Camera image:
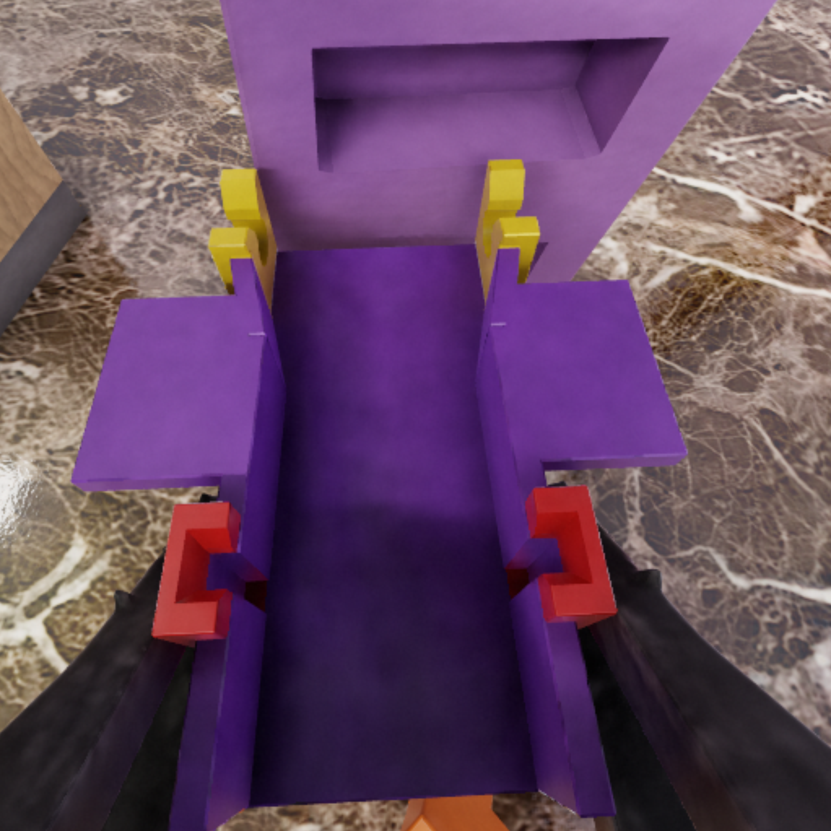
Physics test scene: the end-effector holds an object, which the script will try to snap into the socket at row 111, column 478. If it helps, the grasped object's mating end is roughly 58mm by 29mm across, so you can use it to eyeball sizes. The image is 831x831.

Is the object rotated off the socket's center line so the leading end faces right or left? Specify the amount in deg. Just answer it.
3° right

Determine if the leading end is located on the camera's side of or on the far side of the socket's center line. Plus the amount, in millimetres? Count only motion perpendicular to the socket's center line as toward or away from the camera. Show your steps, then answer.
Leading end at (374, 212), socket at (478, 111)
Gap along the axis ≈ 7.9 mm
Pushed straight in, it lands at (370, 182)
Its miss has a component of 47.6 px away from the camera
Scale that way ≈ 3.04 px/mm
Offset = 47.6 / 3.04 = 15.7 mm
Answer: 15.7 mm to the far side

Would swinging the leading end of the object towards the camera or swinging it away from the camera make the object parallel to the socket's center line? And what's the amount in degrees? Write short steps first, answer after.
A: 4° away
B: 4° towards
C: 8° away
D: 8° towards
If it were straight, the object would be seen about 57° from end-on
It's seen about 49° from end-on
Its rear end leans 57 - 49 = 8° towards the camera, so its leading end points away from the camera
Answer: D

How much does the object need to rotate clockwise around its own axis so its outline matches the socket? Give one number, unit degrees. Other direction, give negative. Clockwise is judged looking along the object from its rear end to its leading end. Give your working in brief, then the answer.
Across its leading end, its midline runs from (238, 217) to (510, 207)
Matched to the socket, that would run from (236, 211) to (509, 214)
So it's rolled about 4° counterclockwise
Answer: 4

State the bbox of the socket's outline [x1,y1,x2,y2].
[311, 36, 670, 174]

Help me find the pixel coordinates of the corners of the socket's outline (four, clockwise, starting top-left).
(311, 48), (670, 36), (598, 157), (318, 174)

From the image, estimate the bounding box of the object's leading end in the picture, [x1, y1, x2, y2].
[221, 158, 522, 258]

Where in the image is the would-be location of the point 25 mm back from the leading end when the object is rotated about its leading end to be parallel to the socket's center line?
(389, 321)
